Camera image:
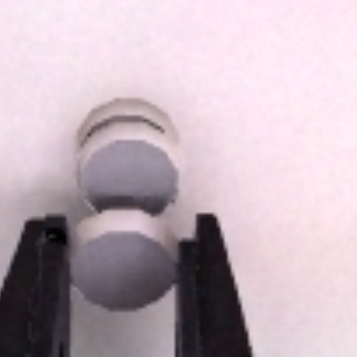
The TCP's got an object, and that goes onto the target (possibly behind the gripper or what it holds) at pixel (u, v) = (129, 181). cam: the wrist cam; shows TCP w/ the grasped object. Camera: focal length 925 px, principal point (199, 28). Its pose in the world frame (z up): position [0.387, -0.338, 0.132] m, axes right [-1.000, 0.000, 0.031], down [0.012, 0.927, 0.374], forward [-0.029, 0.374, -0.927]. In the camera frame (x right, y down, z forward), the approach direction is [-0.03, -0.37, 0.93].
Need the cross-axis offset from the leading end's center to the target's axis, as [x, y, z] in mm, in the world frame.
[-0.7, -6.0, 0.0]
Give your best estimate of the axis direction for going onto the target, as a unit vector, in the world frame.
[0.00, 0.00, -1.00]
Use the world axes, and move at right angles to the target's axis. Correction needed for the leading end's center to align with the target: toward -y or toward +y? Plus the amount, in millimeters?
-y, 6.0 mm
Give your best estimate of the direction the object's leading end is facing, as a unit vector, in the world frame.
[0.01, -0.09, -1.00]
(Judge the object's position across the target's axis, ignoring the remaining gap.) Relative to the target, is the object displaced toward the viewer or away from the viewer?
Away from the viewer
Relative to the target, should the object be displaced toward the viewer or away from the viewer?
Toward the viewer
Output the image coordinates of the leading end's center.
(123, 249)
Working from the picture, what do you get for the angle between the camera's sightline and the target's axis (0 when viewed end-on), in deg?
31 degrees
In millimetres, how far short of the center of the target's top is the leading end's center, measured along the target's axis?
8.4 mm
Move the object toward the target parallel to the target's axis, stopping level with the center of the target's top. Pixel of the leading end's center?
(126, 216)
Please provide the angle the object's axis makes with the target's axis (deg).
5 degrees
